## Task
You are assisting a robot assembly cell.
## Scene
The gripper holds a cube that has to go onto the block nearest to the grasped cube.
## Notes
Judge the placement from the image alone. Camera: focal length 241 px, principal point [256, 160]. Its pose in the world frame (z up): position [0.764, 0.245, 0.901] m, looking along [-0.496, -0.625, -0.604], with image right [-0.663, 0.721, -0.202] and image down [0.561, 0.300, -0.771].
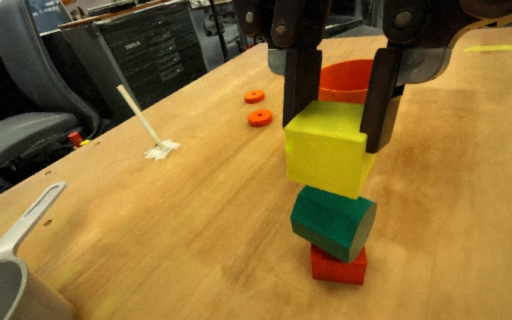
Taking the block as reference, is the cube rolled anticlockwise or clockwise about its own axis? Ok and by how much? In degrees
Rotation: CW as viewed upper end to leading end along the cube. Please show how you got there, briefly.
Across its leading end, its midline runs from [300, 162] to [367, 178]
Matched to the block, that would run from [302, 159] to [365, 181]
So it's rolled about 8° anticlockwise
Answer: Anticlockwise, 8 degrees
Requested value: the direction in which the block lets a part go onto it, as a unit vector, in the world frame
[0.00, 0.00, -1.00]
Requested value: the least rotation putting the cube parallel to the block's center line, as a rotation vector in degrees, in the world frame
[0, 0, 0]
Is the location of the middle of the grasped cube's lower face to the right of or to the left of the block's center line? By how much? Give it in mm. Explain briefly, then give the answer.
Leading end at [331, 169], block at [332, 197]
Gap along the axis ≈ 25.2 mm
Pushed straight on, it lands at [331, 203]
Its miss has a component of 1.1 px to the left
Scale that way ≈ 1.84 px/mm
Offset = 1.1 / 1.84 = 0.6 mm
Answer: Left, 0.6 mm
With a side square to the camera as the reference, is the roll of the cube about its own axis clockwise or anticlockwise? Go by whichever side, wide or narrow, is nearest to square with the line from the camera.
Clockwise
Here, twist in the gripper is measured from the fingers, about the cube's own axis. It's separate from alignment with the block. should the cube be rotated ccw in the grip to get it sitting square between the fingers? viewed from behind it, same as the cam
no
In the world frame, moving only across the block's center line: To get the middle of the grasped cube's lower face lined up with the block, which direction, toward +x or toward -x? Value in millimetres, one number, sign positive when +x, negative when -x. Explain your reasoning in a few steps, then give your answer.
Move to the right ≈ 0.6 mm, along [-0.49, 0.87, 0.00]
Move further from the camera ≈ 4.6 mm, along [-0.87, -0.49, 0.00]
x: 0.6 × -0.49 + 4.6 × -0.87 = -4.3 mm
Answer: -4.3
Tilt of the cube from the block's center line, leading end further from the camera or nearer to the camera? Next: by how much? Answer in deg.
0 degrees
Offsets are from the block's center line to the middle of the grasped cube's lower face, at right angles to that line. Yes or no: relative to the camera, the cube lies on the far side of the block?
No
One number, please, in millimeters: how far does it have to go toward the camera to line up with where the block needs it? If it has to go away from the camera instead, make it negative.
-4.6 mm
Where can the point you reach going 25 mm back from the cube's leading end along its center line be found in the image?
[330, 127]
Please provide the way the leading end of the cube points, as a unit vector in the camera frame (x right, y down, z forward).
[0.21, 0.77, 0.60]
